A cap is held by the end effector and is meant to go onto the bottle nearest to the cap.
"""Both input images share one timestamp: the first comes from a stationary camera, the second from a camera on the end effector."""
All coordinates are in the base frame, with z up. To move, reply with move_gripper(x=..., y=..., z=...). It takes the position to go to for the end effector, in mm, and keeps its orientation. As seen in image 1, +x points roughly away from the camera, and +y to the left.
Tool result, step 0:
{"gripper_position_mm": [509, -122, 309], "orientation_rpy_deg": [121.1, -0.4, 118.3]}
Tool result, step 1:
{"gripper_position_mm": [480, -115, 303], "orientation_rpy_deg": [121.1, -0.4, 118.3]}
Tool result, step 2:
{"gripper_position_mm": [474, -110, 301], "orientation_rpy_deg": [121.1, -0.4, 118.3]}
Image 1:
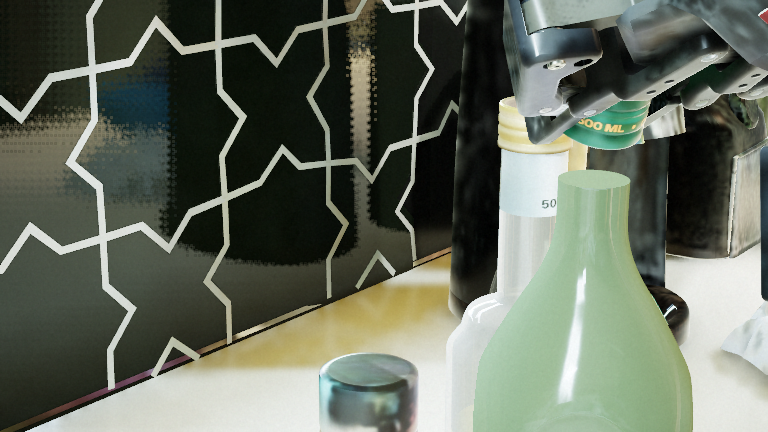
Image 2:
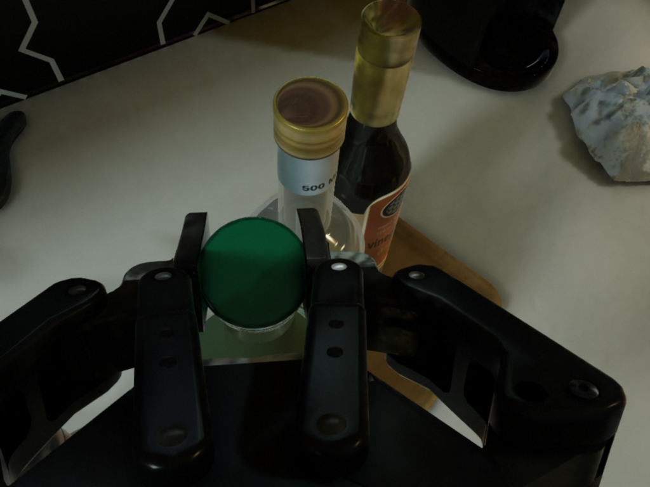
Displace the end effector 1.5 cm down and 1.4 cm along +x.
move_gripper(x=488, y=-110, z=286)
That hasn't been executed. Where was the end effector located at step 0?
[509, -122, 309]
